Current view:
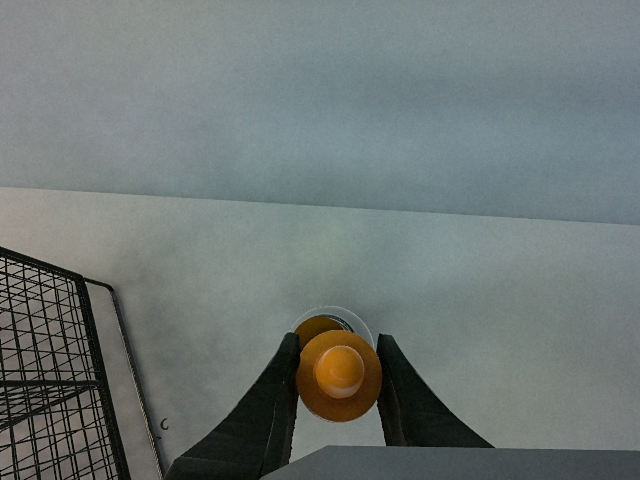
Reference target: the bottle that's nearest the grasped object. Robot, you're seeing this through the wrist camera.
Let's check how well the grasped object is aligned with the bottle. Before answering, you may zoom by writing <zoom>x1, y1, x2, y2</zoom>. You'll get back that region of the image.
<zoom>250, 260, 470, 480</zoom>
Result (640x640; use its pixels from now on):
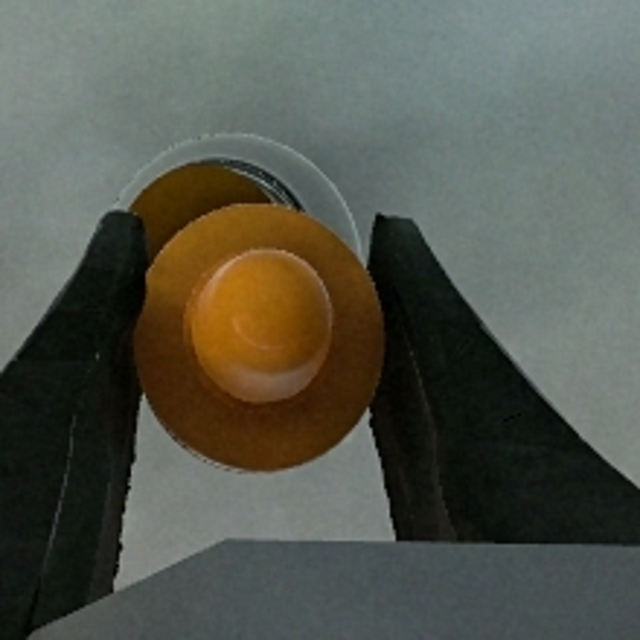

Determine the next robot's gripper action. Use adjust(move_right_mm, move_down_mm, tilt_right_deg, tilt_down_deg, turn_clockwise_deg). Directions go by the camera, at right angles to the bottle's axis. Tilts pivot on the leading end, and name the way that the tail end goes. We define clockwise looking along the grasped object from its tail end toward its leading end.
adjust(-7.7, -11.9, -5, 6, 0)
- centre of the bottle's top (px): x=201, y=252
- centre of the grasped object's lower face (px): x=252, y=341
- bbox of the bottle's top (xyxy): [116, 164, 288, 345]
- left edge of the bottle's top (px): x=114, y=252
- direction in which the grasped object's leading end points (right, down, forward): [0.00, 0.42, 0.91]
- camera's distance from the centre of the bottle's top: 15.7 cm

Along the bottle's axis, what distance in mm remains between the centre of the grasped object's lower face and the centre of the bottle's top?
Hard to tell from nearly end-on: about 0 to 11 mm. A side view would help.
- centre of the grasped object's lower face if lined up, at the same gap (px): x=196, y=250
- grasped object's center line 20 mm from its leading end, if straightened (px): x=246, y=348
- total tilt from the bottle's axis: 7°
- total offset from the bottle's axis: 14 mm
